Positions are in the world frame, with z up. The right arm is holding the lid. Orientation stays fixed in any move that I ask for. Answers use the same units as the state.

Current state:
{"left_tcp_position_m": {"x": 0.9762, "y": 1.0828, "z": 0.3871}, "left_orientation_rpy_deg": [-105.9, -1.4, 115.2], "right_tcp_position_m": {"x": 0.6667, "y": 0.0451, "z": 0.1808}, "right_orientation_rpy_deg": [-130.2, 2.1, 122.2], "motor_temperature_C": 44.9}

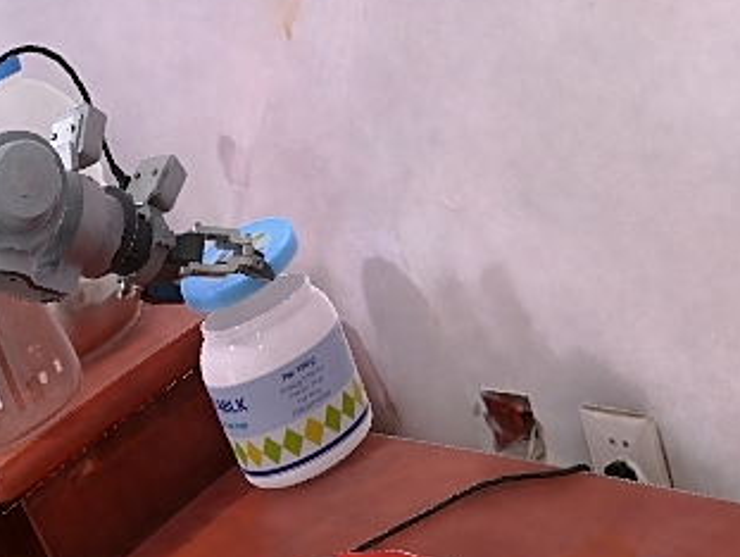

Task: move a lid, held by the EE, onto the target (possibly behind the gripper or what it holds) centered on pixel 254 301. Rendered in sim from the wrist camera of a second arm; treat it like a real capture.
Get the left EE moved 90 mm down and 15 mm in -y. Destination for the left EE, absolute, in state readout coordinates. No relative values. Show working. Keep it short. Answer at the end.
Now at {"x": 0.9762, "y": 1.0828, "z": 0.3871}
Move by {"x": 0.0000, "y": -0.0150, "z": -0.0900}
x: 0.9762 + 0.0000 = 0.9762
y: 1.0828 - 0.0150 = 1.0678
z: 0.3871 - 0.0900 = 0.2971
=> {"x": 0.9762, "y": 1.0678, "z": 0.2971}
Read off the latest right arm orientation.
[-130.2, 2.1, 122.2]
